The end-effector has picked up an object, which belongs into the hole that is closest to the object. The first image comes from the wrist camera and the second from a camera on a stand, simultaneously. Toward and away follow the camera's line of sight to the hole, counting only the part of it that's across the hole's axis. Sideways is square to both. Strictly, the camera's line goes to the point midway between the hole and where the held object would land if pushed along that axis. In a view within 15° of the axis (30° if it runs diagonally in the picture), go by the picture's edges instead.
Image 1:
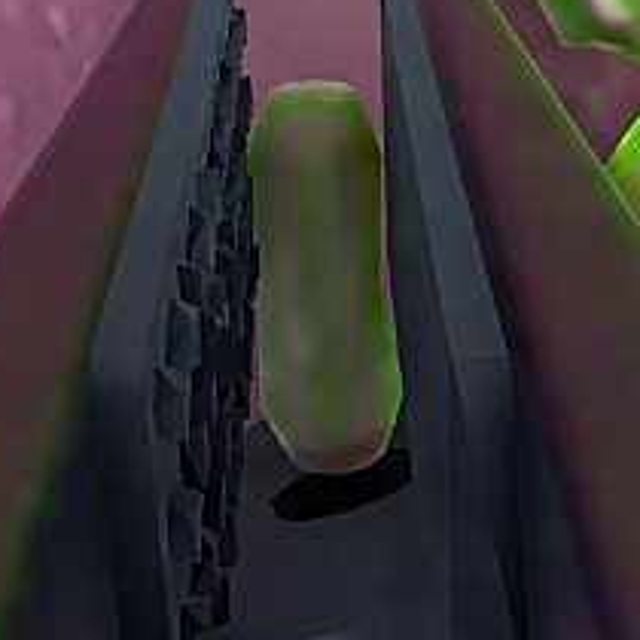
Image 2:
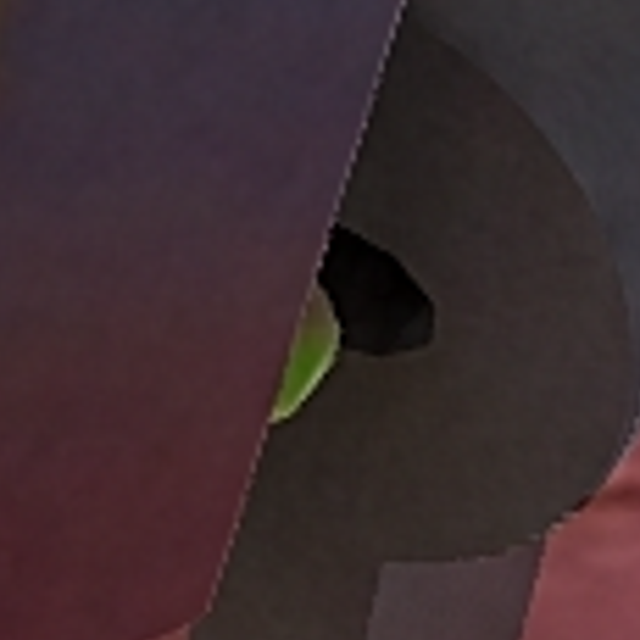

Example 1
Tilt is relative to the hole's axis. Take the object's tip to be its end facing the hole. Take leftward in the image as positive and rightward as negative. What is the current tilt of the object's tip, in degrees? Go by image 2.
-16.4°
